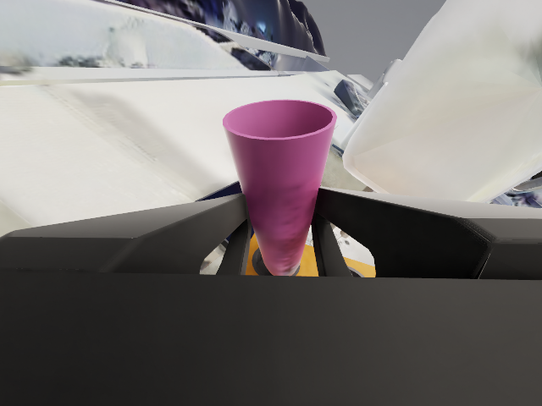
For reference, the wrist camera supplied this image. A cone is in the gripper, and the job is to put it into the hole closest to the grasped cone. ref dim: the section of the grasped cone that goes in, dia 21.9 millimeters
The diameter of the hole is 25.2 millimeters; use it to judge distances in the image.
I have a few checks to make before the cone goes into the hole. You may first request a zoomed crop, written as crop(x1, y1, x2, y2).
crop(170, 150, 370, 350)
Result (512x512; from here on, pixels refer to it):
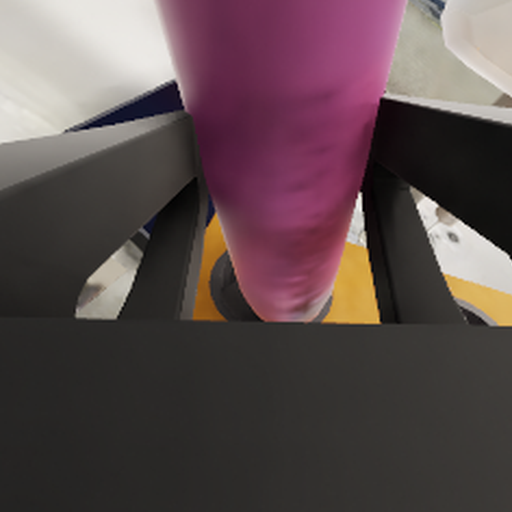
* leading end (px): [286, 293]
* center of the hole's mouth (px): [271, 284]
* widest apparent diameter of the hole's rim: 107 px
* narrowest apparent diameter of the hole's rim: 85 px
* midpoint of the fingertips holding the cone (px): [283, 134]
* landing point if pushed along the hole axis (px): [284, 304]

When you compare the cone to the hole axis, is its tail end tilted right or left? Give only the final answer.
left

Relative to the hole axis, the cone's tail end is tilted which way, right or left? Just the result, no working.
left

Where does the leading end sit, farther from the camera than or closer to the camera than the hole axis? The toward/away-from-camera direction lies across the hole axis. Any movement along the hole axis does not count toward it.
closer

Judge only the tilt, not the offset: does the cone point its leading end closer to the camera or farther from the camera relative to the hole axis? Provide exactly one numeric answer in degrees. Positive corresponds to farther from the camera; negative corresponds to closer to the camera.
6

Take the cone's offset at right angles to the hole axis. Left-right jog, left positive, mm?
3.9 mm

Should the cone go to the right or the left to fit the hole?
It should go to the left.
